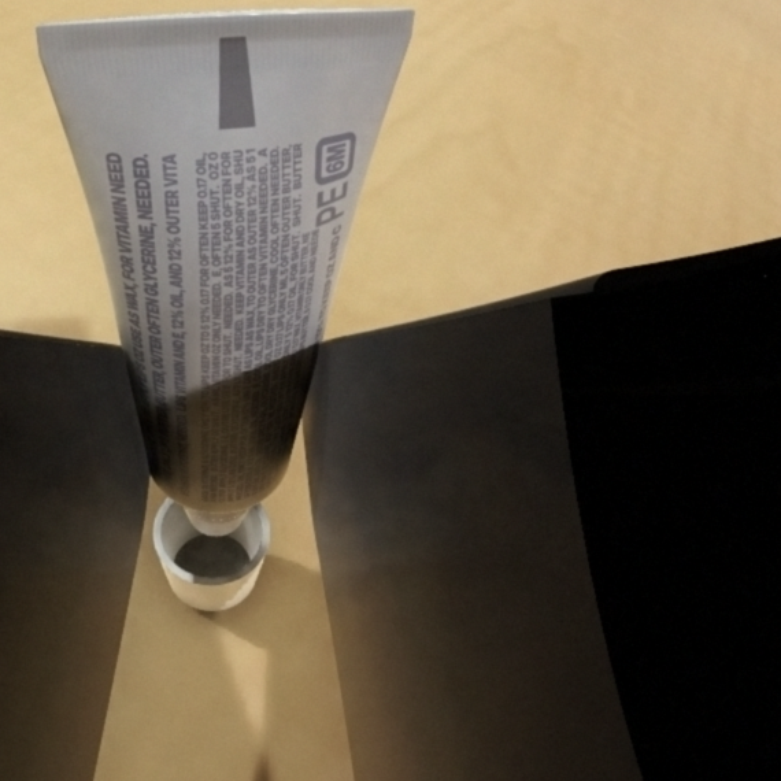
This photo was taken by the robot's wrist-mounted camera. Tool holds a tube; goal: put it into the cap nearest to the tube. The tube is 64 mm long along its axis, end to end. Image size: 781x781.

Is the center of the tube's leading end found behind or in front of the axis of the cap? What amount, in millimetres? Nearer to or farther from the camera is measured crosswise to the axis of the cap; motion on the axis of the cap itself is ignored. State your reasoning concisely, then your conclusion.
Lower end at [215, 514], cap at [211, 531]
Gap along the axis ≈ 1.2 mm
Pushed straight in, it lands at [215, 518]
Its miss has a component of 13.1 px away from the viewer
Scale that way ≈ 6.98 px/mm
Offset = 13.1 / 6.98 = 1.9 mm
=> behind, 1.9 mm

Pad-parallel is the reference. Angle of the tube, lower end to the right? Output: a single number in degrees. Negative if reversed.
-3

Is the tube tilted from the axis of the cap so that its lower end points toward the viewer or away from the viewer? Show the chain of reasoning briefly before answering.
If it were straight, the tube would be seen about 21° from end-on
It's seen about 27° from end-on
Its back end leans 27 - 21 = 6° away from the viewer, so its lower end points toward the viewer
=> toward

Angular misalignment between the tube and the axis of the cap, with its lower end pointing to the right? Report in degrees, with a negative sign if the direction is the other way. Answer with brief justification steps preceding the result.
Lower end at [215, 514]
50 mm back along its center line: [229, 194]
If it were straight, that would be at [221, 236]
The difference has a component of 7.5 px to the right
At about 14.29 px/mm, that's 7.5 / 14.29 = 0.5 mm
Its back end leans asin(0.5 / 50) = 1° that way, so its lower end points to the left
=> -1
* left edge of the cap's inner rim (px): [161, 529]
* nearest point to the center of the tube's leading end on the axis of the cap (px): [211, 528]
